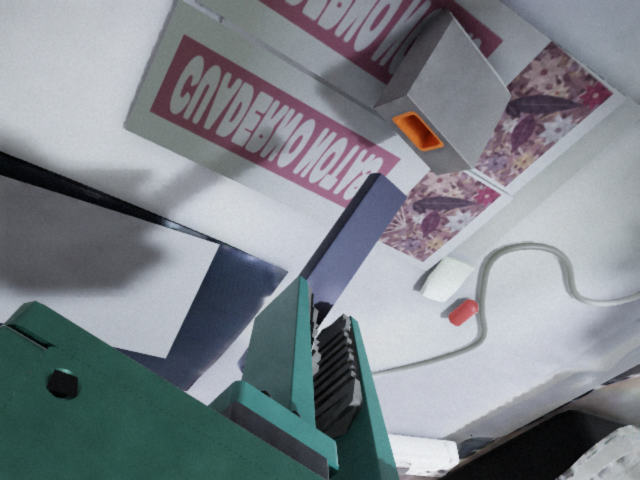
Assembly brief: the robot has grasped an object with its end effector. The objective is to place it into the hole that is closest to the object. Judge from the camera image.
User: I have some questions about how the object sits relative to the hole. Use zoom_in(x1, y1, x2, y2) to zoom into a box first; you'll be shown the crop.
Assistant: zoom_in(260, 0, 570, 310)
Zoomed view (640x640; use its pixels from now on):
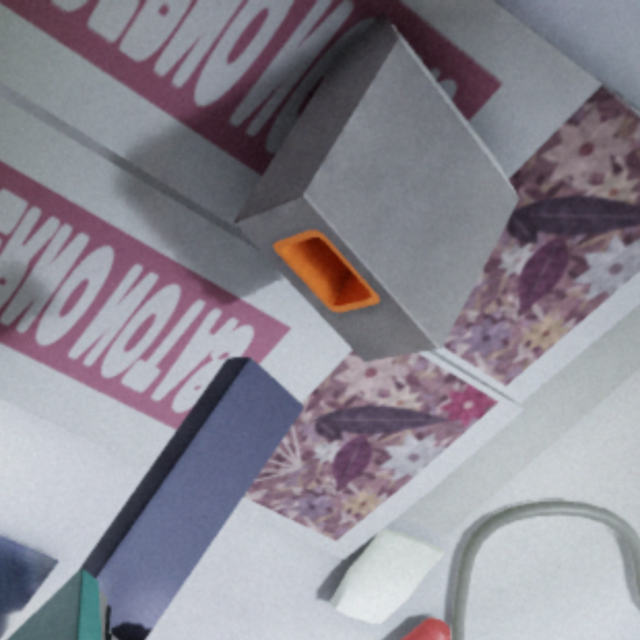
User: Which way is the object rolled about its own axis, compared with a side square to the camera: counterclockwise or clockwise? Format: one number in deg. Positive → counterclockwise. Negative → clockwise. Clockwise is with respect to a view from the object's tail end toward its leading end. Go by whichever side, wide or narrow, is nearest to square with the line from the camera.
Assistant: -25
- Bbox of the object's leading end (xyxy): [225, 354, 308, 406]
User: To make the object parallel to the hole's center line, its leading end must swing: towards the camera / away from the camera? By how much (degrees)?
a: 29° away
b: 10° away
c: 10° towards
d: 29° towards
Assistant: b
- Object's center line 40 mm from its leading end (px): (149, 550)
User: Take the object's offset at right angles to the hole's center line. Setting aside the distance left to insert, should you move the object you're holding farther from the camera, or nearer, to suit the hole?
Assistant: Farther
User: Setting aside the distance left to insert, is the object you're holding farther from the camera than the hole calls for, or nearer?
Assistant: Nearer
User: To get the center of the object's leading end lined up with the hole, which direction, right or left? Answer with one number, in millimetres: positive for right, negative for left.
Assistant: -1
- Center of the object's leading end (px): (266, 380)
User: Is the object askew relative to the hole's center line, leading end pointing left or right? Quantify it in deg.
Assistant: Right, 4°
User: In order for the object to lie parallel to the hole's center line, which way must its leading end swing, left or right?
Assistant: Left
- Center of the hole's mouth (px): (326, 273)
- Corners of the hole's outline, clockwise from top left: (278, 248), (319, 235), (374, 297), (332, 307)
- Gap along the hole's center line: 29 mm
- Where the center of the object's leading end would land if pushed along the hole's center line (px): (332, 268)
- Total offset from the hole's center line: 3 mm
